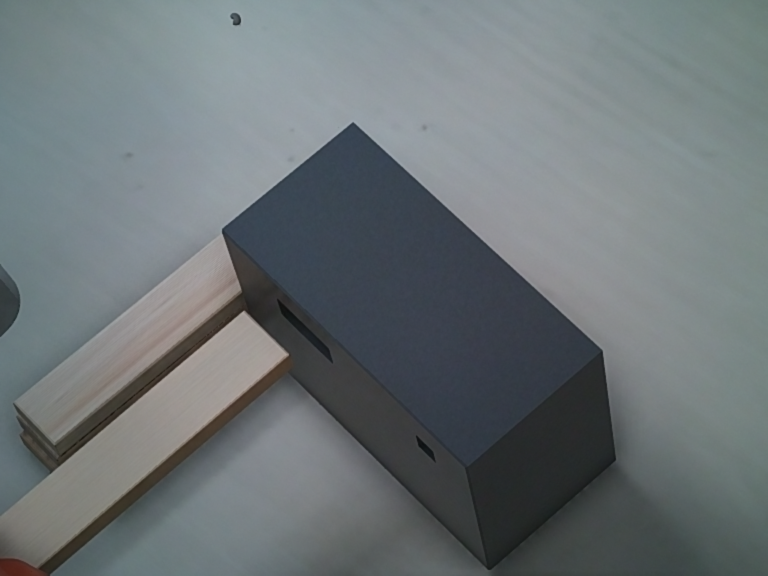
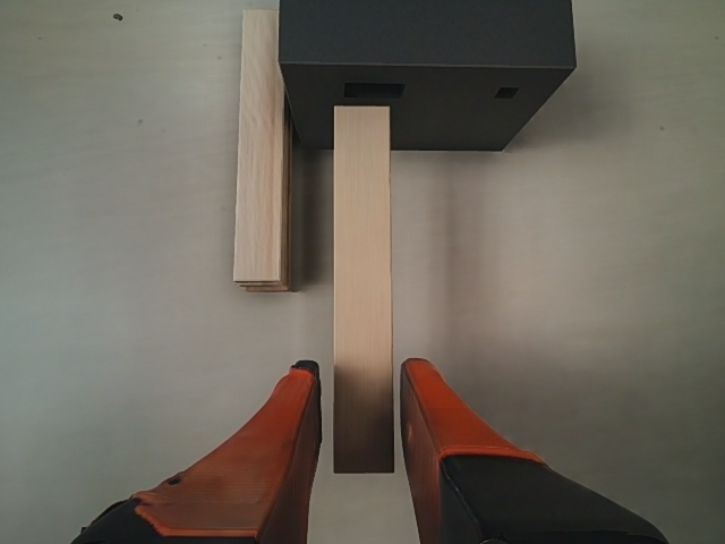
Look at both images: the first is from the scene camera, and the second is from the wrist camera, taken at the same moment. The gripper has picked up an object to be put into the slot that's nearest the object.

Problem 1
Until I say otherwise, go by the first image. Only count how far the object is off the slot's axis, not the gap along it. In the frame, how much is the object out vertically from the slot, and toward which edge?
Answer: 4.2 mm, toward the top edge
